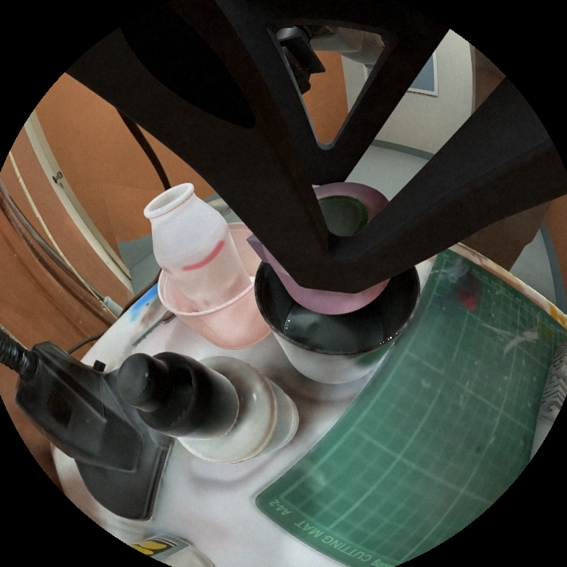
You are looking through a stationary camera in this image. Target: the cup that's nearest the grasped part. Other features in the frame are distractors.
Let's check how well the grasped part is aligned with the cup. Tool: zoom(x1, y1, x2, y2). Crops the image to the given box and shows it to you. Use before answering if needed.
zoom(170, 180, 500, 510)
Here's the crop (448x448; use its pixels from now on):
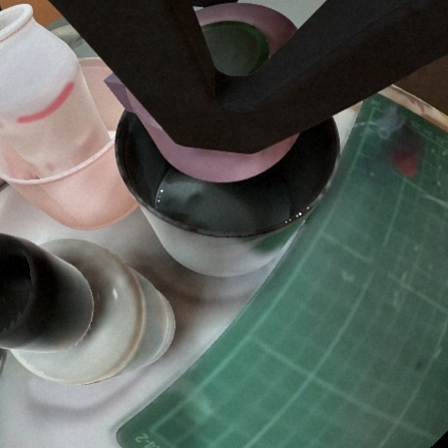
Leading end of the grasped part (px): (227, 108)
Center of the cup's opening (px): (227, 124)
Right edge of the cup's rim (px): (334, 127)
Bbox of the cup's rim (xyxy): [118, 59, 336, 231]
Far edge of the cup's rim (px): (227, 58)
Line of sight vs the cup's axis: 42 deg
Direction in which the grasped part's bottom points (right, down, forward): [0.39, 0.54, 0.75]
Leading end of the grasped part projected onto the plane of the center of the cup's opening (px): (227, 124)
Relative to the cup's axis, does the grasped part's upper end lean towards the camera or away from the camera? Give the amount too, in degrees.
Towards, 6 deg
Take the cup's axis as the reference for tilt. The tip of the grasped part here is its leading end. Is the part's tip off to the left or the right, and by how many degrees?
The right, 12°
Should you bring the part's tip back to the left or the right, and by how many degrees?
The left, 12°
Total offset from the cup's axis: 0.000 m
